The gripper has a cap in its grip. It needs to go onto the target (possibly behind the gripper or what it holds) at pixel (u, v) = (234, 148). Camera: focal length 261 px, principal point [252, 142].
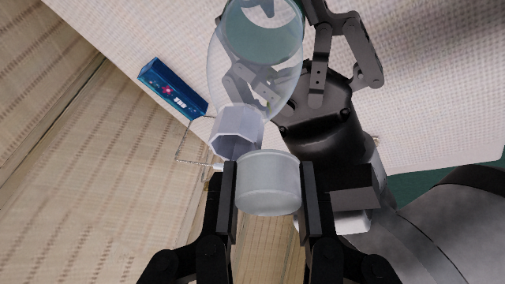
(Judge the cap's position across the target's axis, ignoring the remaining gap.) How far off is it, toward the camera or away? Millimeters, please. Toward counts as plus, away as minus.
-6.5 mm
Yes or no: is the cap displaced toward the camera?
No
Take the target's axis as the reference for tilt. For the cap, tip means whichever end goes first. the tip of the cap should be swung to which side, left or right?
right
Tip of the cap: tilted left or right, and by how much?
Left by 7°
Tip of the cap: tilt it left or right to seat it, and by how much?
Right by 7°
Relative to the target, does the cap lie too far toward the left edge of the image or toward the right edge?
It lies too far toward the right edge.
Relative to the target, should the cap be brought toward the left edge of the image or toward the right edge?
It should be brought toward the left edge.
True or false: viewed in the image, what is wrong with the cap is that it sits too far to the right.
True
